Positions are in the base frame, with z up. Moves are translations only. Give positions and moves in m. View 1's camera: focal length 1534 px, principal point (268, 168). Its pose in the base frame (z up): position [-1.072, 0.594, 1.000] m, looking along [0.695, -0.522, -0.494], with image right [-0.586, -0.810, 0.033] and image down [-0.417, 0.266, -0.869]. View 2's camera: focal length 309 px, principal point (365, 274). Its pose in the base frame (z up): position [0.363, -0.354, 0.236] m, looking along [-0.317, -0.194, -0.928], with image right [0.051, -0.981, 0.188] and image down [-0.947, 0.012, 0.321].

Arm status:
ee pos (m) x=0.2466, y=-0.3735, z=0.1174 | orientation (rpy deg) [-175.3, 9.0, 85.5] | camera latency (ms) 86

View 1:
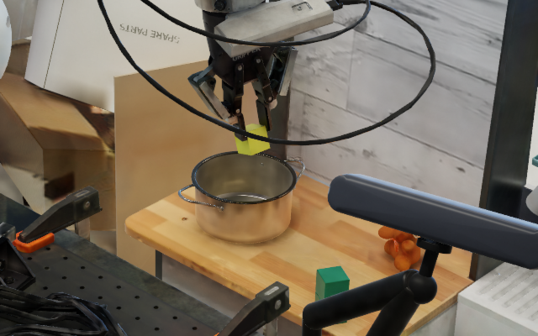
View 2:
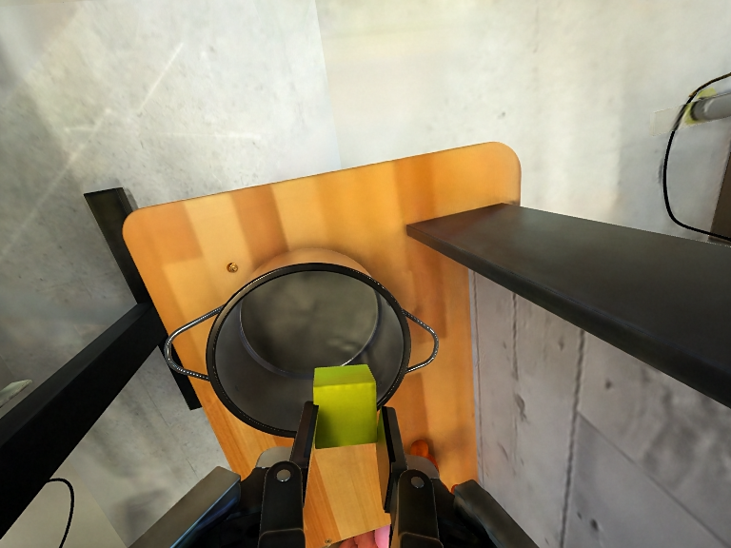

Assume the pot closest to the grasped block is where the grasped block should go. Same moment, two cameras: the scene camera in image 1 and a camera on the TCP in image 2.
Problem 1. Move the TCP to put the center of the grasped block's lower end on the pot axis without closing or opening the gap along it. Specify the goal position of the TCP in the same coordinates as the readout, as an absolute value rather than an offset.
x=0.2469, y=-0.3598, z=0.1174
